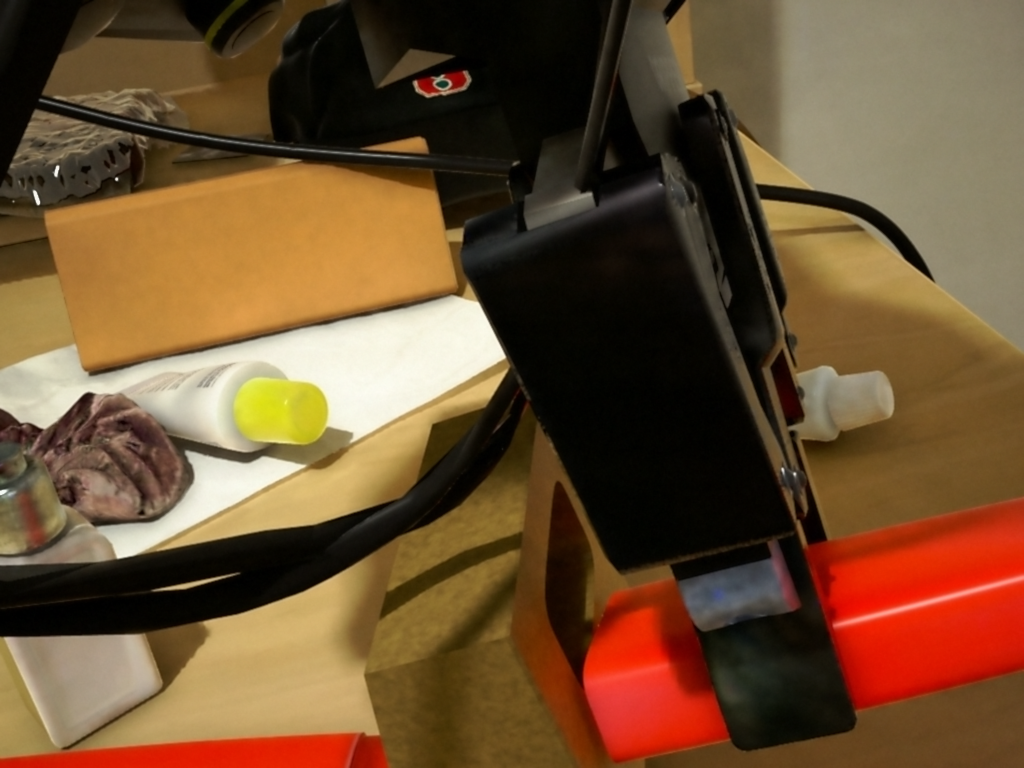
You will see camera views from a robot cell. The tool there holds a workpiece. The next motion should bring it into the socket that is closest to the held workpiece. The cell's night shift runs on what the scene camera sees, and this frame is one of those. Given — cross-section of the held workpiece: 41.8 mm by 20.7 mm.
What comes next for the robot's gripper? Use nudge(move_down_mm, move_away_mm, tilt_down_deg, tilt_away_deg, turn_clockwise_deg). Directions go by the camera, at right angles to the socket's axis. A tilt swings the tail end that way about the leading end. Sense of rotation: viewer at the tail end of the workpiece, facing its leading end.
nudge(-19.3, -4.3, -1, 3, -17)
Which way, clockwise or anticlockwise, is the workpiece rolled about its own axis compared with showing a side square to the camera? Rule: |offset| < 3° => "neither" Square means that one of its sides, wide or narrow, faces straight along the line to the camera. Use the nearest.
anticlockwise
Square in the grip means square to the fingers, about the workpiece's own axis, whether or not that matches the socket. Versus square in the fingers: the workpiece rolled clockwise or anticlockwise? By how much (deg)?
1° clockwise
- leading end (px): (615, 671)
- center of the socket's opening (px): (571, 579)
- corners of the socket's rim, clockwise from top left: (555, 467), (595, 555), (590, 705), (541, 609)
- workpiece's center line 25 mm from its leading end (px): (739, 643)
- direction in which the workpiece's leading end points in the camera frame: [-0.91, 0.29, 0.31]
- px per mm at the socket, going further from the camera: 1.3
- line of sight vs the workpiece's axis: 73°
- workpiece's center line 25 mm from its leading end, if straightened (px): (739, 641)
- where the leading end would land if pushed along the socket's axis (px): (602, 675)
